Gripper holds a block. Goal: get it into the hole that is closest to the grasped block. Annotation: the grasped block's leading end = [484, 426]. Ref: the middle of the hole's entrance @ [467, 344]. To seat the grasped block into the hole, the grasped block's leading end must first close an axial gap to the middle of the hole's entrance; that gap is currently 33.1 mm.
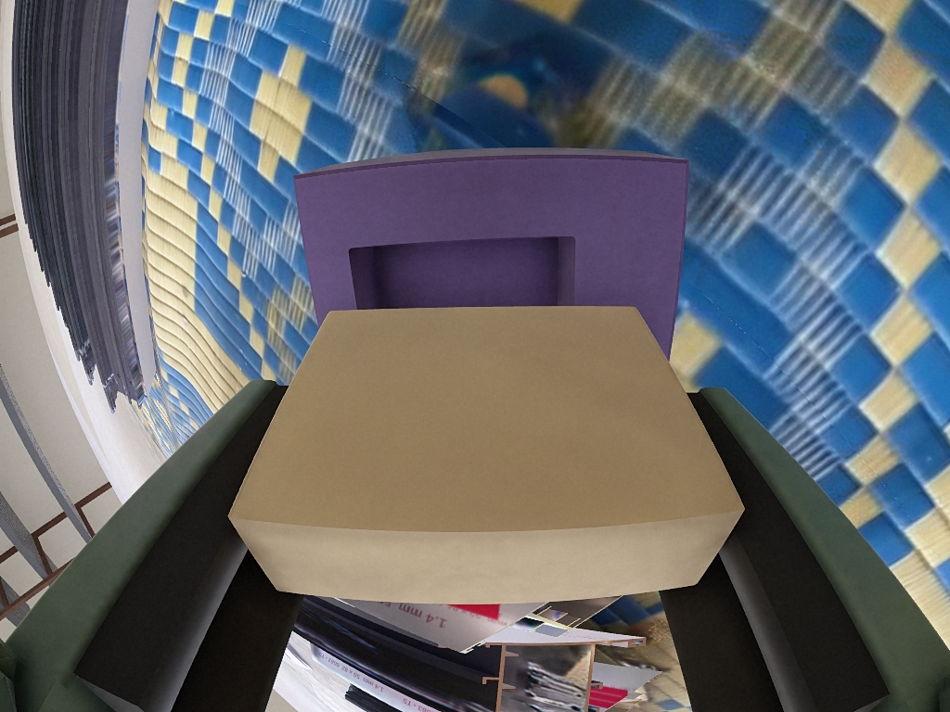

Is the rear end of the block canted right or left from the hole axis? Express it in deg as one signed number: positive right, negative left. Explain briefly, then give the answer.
Leading end at [484, 426]
30 mm back along its center line: [486, 576]
If it were straight, that would be at [486, 563]
The difference has a component of 0.9 px right
At about 7.66 px/mm, that's 0.9 / 7.66 = 0.1 mm
Its rear end leans asin(0.1 / 30) = 0° that way
Final answer: 0
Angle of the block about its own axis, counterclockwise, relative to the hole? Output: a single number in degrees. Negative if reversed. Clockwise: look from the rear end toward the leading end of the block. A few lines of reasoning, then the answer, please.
Across its leading end, its midline runs from [352, 426] to [614, 423]
Matched to the hole, that would run from [353, 430] to [615, 420]
So it's rolled about 2° clockwise
Final answer: -2
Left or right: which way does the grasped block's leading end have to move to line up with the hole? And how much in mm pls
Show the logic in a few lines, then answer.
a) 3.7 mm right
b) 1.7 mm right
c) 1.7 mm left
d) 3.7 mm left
Leading end at [484, 426], hole at [467, 344]
Gap along the axis ≈ 33.1 mm
Pushed straight in, it lands at [482, 344]
Its miss has a component of 15.3 px right
Scale that way ≈ 4.16 px/mm
Offset = 15.3 / 4.16 = 3.7 mm
Final answer: d
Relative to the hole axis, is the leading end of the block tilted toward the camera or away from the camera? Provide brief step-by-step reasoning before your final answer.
If it were straight, the block would be seen about 36° from end-on
It's seen about 43° from end-on
Its rear end leans 43 - 36 = 7° away from the camera, so its leading end points toward the camera
Final answer: toward
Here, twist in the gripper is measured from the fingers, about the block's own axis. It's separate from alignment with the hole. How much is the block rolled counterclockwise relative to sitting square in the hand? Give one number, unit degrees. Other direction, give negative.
1
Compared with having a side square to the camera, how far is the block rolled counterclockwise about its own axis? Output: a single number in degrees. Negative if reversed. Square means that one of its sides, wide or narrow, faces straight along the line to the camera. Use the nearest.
0
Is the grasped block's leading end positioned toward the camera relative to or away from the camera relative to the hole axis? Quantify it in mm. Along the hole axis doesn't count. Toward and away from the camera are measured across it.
0.1 mm away
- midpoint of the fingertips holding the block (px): [487, 441]
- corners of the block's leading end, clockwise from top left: [327, 310], [638, 306], [594, 504], [374, 507]
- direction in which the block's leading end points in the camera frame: [0.00, -0.56, 0.83]
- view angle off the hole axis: 26°
